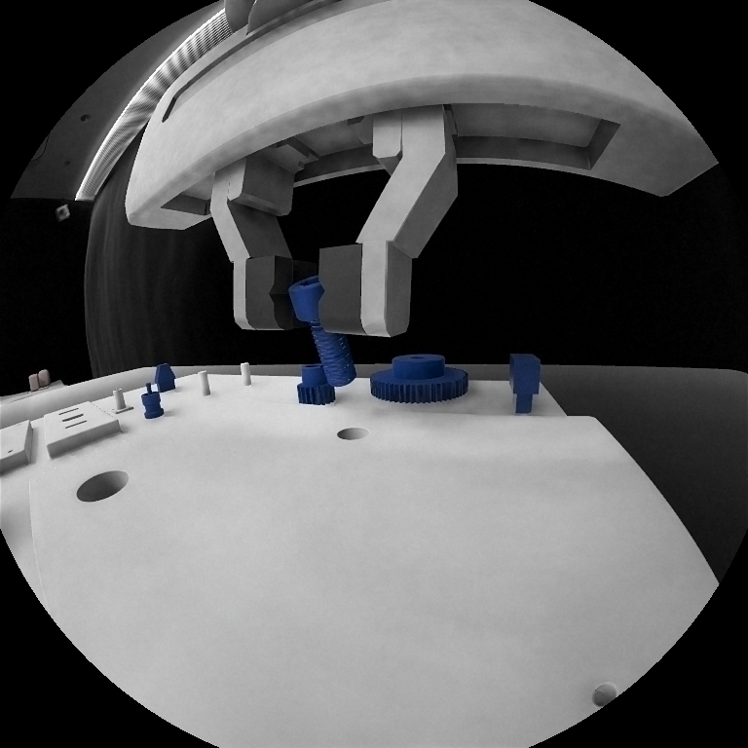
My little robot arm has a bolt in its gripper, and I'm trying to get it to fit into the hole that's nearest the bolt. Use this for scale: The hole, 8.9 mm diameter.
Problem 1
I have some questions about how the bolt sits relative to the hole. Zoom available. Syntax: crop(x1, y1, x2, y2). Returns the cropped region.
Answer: crop(250, 260, 460, 470)
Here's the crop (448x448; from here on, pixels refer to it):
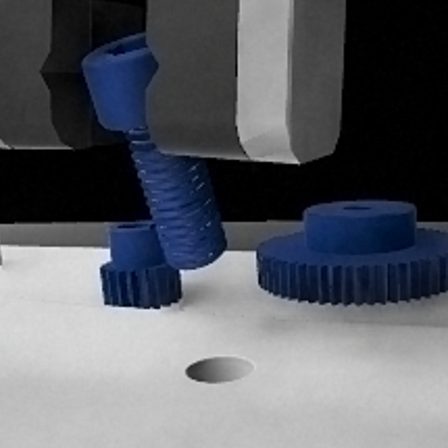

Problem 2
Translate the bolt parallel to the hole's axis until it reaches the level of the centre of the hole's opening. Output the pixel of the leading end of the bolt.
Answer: (207, 365)

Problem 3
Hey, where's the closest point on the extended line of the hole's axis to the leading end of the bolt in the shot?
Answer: (209, 252)

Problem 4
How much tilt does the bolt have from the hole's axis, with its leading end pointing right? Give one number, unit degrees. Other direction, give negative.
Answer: 10.1

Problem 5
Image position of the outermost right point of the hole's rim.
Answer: (253, 365)

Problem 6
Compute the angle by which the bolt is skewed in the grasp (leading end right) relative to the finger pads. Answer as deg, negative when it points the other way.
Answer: 4.8

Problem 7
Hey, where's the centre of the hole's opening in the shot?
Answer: (220, 368)

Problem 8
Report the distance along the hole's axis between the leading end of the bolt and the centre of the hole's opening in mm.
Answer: 16 mm

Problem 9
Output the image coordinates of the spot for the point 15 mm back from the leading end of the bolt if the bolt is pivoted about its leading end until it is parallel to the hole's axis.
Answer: (187, 135)

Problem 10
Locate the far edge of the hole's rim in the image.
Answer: (218, 356)

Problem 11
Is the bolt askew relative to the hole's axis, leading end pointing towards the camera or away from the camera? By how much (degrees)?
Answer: Away, 20.8 degrees

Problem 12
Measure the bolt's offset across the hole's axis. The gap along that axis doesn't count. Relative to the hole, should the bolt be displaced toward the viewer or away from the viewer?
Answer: Toward the viewer

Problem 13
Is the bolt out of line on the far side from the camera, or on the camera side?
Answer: On the far side from the camera, 1 mm.

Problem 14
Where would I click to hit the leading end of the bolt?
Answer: (196, 251)

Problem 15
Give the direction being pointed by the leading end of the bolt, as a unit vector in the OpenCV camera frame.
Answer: [0.19, 0.83, 0.53]
